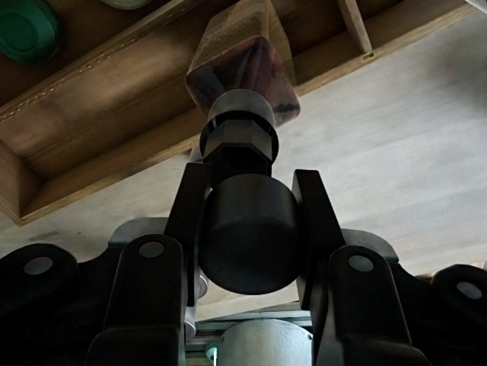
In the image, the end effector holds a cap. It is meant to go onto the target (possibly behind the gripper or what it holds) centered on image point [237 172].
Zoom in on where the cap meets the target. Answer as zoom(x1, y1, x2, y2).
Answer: zoom(160, 80, 380, 300)
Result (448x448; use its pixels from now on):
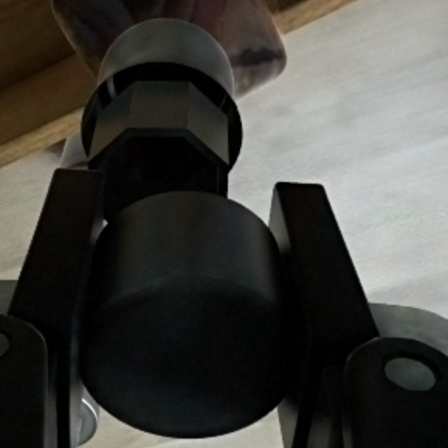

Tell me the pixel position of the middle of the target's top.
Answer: (158, 188)

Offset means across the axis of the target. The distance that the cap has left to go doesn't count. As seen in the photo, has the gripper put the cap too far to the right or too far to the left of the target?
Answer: It has put it too far to the right.

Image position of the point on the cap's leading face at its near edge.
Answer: (192, 190)

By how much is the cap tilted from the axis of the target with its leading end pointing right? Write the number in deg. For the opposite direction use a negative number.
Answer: -1

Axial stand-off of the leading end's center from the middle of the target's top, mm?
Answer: 12.8 mm

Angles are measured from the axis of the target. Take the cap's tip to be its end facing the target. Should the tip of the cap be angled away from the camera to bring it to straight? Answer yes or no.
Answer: no

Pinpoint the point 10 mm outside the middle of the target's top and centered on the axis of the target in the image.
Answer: (154, 230)

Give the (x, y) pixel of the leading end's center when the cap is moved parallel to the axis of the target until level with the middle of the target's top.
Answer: (188, 215)

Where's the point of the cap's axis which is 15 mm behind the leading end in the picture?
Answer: (186, 349)

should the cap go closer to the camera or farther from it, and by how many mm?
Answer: closer to the camera, 4.7 mm

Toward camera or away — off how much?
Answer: 4.7 mm away from the camera.

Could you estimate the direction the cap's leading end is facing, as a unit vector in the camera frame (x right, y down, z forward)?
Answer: [0.02, -0.57, 0.82]

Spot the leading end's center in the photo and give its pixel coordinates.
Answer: (186, 271)

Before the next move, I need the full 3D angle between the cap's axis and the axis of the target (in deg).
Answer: 2°
